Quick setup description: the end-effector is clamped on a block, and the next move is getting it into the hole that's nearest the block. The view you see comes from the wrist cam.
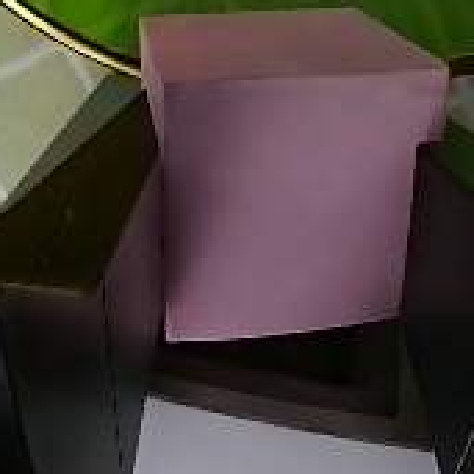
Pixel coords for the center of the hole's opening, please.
(264, 284)

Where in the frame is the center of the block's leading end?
(269, 266)

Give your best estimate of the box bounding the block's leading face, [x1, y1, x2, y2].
[147, 206, 420, 346]

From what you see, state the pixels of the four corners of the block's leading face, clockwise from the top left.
(147, 220), (345, 206), (420, 319), (164, 346)

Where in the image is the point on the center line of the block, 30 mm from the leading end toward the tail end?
(275, 65)

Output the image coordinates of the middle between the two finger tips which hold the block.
(254, 120)

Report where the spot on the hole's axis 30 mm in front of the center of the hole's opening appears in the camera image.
(294, 111)

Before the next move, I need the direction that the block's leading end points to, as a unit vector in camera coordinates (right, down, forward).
[0.03, 0.96, 0.26]

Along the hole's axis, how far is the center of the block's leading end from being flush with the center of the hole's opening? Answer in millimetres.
6.2 mm

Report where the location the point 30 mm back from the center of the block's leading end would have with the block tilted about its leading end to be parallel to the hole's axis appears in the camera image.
(301, 79)

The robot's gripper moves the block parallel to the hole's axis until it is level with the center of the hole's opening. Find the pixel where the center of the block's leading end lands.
(264, 297)

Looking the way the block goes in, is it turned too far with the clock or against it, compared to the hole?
Against it

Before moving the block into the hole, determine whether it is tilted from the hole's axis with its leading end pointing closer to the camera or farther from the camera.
Closer

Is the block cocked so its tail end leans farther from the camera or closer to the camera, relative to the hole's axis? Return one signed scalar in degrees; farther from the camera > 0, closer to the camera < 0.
8

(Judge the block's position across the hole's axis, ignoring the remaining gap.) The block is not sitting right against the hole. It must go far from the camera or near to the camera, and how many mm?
Far from the camera, by 3.0 mm.

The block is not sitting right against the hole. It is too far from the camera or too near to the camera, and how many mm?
Too near to the camera, by 3.0 mm.

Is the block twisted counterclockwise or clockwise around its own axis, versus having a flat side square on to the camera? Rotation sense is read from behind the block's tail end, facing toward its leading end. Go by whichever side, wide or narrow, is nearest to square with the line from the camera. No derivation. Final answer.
Counterclockwise

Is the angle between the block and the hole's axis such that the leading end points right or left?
Right
